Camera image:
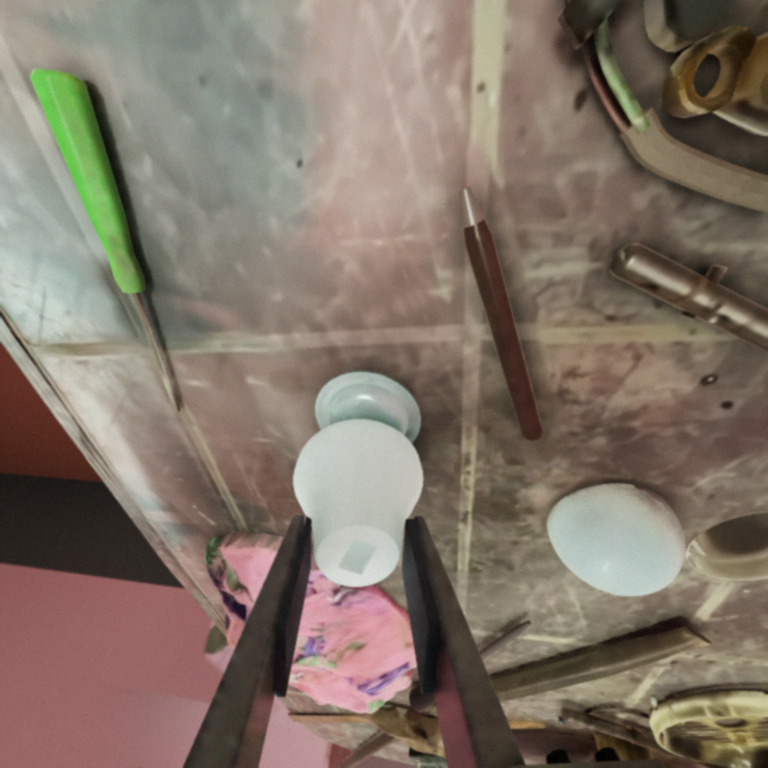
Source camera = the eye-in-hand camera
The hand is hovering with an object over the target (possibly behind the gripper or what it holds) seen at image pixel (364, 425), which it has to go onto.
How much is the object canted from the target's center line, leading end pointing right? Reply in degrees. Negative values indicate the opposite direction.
-8
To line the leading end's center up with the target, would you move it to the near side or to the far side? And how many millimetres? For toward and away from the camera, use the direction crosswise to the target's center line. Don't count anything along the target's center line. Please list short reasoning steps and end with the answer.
Leading end at [359, 472], target at [364, 425]
Gap along the axis ≈ 8.8 mm
Pushed straight on, it lands at [362, 459]
Its miss has a component of 32.7 px to the far side
Scale that way ≈ 1.55 px/mm
Offset = 32.7 / 1.55 = 21.1 mm
Final answer: 21.1 mm to the near side
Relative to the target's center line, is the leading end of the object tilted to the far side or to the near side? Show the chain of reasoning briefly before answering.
Leading end at [359, 472]
30 mm back along its center line: [358, 520]
If it were straight, that would be at [343, 529]
The difference has a component of 10.5 px to the near side
At about 1.54 px/mm, that's 10.5 / 1.54 = 6.8 mm
Its back end leans asin(6.8 / 30) = 13° that way, so its leading end points to the far side
Final answer: far side
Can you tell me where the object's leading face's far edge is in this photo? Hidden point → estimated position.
[347, 519]
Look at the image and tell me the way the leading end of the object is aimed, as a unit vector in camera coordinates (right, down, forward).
[-0.06, -0.36, 0.93]
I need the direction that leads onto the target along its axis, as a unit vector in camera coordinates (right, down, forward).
[0.14, -0.53, 0.84]
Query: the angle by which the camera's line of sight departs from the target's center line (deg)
41
